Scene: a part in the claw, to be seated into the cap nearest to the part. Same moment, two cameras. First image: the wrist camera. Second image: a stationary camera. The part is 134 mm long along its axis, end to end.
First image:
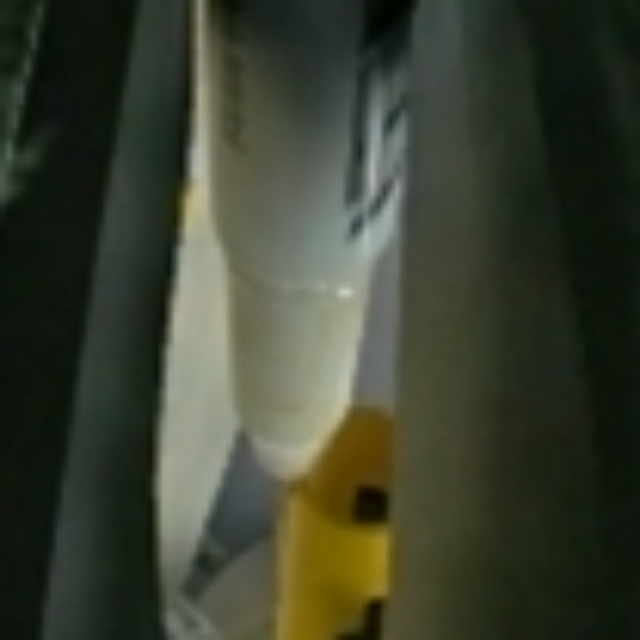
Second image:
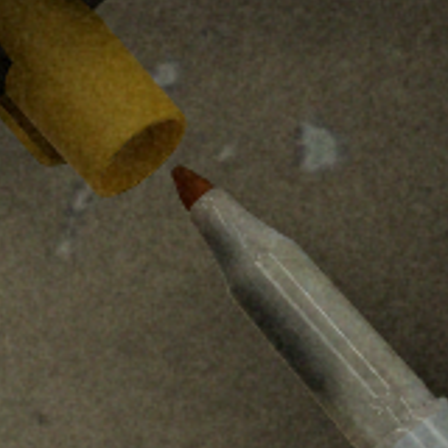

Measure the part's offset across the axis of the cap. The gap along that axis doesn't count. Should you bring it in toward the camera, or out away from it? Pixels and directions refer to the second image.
In toward the camera
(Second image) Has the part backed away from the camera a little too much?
Yes
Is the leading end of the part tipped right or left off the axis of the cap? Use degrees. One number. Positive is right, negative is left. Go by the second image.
0
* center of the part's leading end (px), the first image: (284, 478)
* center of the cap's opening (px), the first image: (367, 467)
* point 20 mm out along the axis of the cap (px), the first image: (389, 331)
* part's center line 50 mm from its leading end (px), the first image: (313, 2)
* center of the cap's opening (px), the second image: (141, 156)
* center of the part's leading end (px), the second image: (175, 168)
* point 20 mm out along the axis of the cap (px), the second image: (279, 315)
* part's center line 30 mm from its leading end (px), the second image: (378, 402)
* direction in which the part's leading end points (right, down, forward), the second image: [-0.62, -0.75, 0.22]
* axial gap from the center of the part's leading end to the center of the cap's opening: 1 mm
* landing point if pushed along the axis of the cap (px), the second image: (170, 162)
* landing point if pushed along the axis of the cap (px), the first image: (283, 482)
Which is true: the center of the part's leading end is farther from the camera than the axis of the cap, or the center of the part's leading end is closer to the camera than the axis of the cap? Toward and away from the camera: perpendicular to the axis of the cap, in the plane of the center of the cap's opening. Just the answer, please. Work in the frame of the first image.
closer
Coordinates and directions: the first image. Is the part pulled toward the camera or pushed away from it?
pulled
